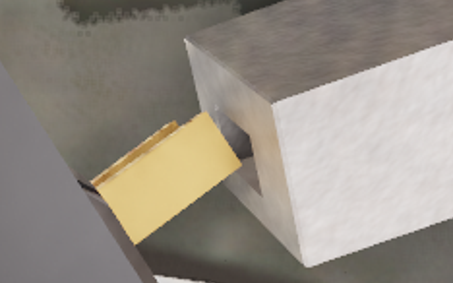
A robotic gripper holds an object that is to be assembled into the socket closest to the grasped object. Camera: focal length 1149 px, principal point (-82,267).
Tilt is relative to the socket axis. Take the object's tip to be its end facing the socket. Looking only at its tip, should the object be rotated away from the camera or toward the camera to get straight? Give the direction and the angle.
Toward the camera, 10°

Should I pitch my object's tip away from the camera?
No.

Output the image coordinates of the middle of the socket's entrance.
(238,150)

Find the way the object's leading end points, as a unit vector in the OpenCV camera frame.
[0.80, -0.59, 0.13]

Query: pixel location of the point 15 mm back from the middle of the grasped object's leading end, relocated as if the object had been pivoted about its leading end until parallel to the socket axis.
(118,173)

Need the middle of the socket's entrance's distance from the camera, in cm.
19.7 cm

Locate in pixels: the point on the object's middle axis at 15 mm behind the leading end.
(134,195)

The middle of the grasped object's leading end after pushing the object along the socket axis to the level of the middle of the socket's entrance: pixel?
(231,133)

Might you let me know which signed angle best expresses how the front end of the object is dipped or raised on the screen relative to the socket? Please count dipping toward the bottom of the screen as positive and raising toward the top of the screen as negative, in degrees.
-17°

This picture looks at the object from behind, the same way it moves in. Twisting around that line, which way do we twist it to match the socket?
Clockwise.

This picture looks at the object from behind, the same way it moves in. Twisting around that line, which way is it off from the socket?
Counterclockwise.

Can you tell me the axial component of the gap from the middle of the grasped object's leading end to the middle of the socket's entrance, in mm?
4.7 mm

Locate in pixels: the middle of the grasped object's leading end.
(204,142)
